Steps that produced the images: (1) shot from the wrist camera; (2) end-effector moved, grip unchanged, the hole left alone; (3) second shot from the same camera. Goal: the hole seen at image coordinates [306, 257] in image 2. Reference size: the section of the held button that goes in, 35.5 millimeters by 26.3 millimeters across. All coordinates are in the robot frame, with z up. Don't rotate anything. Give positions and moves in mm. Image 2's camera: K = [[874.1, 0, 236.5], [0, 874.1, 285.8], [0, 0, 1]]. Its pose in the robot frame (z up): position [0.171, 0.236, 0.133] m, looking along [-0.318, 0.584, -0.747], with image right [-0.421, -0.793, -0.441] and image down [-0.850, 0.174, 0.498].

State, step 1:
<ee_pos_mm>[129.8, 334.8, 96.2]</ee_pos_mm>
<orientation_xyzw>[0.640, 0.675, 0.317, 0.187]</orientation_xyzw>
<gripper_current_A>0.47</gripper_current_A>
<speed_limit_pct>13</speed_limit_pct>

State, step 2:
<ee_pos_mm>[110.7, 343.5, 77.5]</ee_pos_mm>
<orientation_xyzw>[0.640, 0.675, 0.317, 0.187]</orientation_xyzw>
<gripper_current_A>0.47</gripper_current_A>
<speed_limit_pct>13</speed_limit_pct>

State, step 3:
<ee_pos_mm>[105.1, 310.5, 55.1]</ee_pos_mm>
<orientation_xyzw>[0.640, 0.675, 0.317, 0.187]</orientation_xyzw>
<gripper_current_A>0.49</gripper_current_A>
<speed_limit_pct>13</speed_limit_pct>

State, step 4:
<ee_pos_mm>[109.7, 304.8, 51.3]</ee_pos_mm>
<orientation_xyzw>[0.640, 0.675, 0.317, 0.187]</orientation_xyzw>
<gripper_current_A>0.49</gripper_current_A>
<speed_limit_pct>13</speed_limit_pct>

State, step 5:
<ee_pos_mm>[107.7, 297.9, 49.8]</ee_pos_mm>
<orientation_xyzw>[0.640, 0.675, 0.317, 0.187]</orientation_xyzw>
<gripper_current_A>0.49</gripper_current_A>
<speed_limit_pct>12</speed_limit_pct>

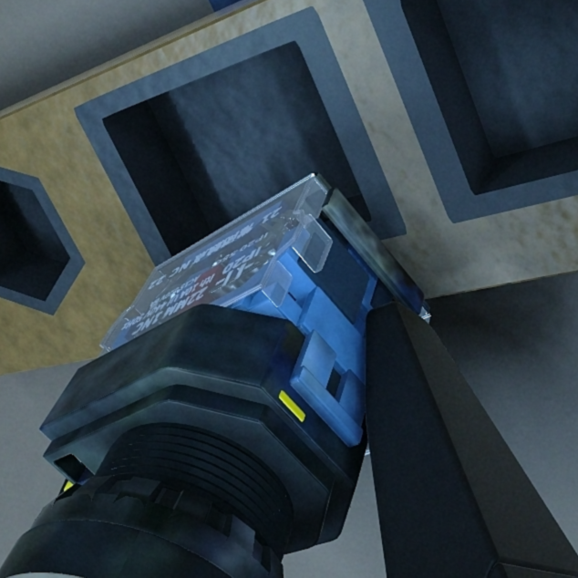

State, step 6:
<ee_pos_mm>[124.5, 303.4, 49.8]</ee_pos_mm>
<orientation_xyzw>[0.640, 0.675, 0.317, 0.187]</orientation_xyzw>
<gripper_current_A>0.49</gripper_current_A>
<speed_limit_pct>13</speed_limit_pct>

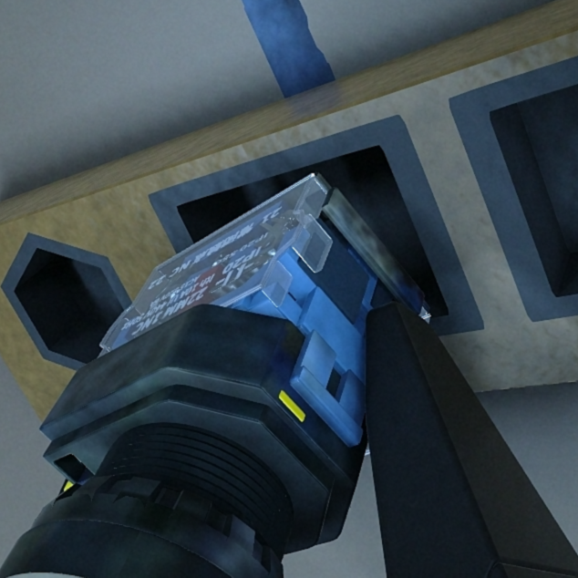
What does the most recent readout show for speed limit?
13%
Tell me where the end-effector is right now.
[124.5, 303.4, 49.8]
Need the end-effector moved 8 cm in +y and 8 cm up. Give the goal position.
[124.5, 383.4, 129.8]
